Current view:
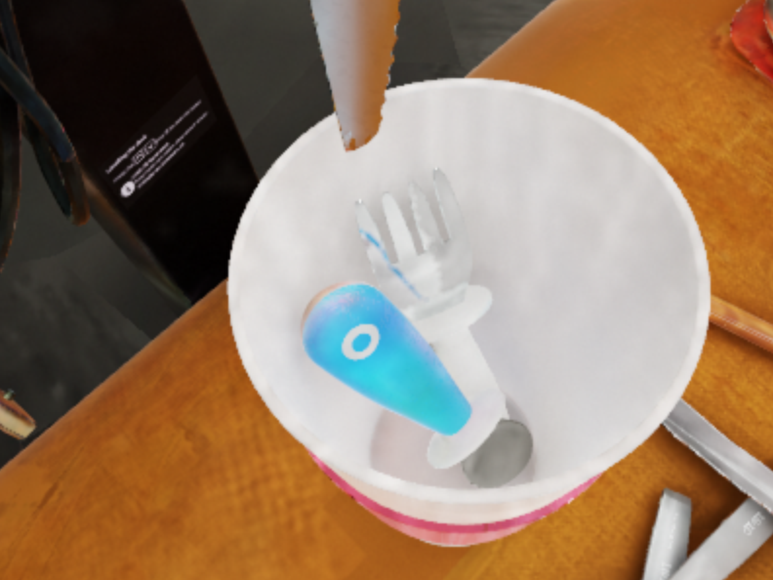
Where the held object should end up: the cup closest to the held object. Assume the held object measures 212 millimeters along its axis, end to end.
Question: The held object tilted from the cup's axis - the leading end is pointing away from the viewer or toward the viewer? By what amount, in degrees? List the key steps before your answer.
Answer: If it were straight, the held object would be seen about 39° from end-on
It's seen about 62° from end-on
Its rear end leans 62 - 39 = 23° away from the viewer, so its leading end points toward the viewer
Answer: toward, 23°
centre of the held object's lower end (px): [359, 149]
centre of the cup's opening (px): [463, 259]
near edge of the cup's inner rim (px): [489, 490]
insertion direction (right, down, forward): [0.07, 0.44, 0.89]
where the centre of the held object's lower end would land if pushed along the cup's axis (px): [381, 265]
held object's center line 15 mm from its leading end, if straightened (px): [345, 73]
